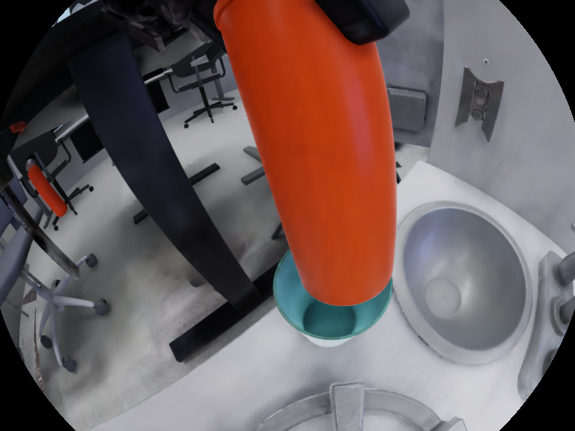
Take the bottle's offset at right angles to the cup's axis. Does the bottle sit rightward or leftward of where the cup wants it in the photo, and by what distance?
Rightward, 4.4 mm
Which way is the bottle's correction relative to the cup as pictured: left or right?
Left
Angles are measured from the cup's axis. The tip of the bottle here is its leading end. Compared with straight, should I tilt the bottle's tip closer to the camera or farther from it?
Farther from the camera.
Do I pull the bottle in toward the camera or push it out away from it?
Pull it in toward the camera, 2.1 mm.
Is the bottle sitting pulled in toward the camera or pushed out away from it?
Pushed out away from the camera, 2.1 mm.
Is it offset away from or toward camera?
Away
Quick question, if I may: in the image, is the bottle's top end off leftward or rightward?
It is off 10° leftward.
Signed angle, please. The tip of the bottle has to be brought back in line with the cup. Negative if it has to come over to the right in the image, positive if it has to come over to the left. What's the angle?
10°
